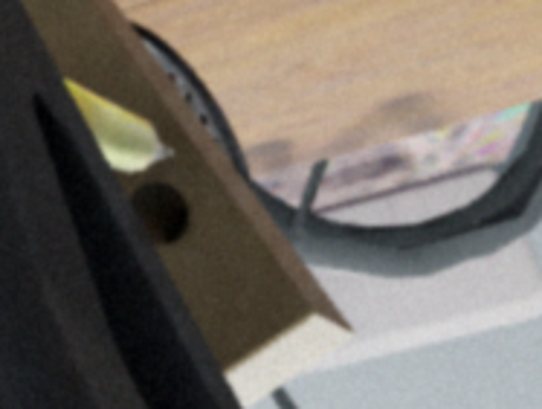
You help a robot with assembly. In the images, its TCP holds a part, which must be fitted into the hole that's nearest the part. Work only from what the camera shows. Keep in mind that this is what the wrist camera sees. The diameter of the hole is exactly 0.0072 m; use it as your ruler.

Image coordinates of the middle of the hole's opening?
[157, 213]
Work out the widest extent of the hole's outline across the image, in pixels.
65 px
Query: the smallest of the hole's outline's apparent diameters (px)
61 px
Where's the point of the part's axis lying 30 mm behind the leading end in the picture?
[94, 129]
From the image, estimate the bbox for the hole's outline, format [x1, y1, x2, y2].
[126, 181, 188, 245]
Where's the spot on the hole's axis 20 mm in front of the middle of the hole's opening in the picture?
[108, 185]
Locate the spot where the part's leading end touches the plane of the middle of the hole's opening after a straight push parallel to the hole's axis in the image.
[165, 157]
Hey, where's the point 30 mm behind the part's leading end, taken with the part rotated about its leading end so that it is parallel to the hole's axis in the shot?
[86, 101]
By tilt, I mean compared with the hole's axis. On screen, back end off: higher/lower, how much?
Lower, 5°
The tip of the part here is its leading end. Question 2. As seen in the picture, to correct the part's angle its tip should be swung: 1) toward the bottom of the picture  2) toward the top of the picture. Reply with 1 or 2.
1
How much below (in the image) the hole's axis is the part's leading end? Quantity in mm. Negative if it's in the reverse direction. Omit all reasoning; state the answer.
-6.1
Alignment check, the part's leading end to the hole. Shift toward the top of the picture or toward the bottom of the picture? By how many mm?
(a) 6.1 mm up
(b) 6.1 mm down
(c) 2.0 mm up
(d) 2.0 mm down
b
